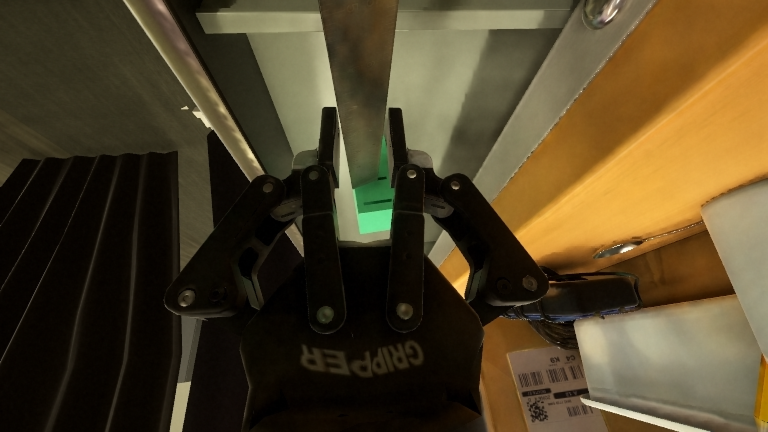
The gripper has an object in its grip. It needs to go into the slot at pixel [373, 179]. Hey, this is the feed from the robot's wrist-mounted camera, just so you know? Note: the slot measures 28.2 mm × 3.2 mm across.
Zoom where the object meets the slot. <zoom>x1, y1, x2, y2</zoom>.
<zoom>290, 80, 450, 240</zoom>
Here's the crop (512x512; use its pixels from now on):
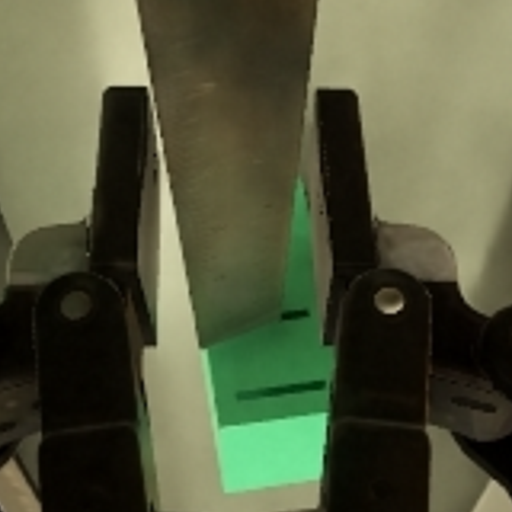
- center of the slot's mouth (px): (266,318)
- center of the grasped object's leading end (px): (240,333)
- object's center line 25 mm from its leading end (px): (239,304)
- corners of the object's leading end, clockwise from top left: (198,347), (279,316), (280,319), (200,351)
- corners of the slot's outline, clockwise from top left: (221,320), (308,308), (310,317), (223,328)
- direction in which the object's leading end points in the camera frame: [-0.06, 0.20, 0.98]
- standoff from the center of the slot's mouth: 11 mm
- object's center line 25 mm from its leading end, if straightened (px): (239,282)
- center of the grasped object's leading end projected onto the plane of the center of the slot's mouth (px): (240,353)

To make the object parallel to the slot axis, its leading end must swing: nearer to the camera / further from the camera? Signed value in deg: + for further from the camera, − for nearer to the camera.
-16

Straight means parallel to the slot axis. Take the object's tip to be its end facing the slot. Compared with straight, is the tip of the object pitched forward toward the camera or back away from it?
The tip is pitched back away from the camera.

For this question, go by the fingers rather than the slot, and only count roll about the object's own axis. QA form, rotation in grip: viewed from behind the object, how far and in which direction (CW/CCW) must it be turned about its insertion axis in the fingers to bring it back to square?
21° CW

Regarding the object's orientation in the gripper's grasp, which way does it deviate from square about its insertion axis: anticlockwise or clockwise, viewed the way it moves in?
Anticlockwise

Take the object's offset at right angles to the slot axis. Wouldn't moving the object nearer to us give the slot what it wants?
No

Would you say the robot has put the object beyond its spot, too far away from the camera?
No

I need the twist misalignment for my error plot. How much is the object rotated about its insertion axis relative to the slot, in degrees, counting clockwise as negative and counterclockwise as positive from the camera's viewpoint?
13°

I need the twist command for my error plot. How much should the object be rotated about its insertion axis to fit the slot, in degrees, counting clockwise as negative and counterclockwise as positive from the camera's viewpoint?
-13°
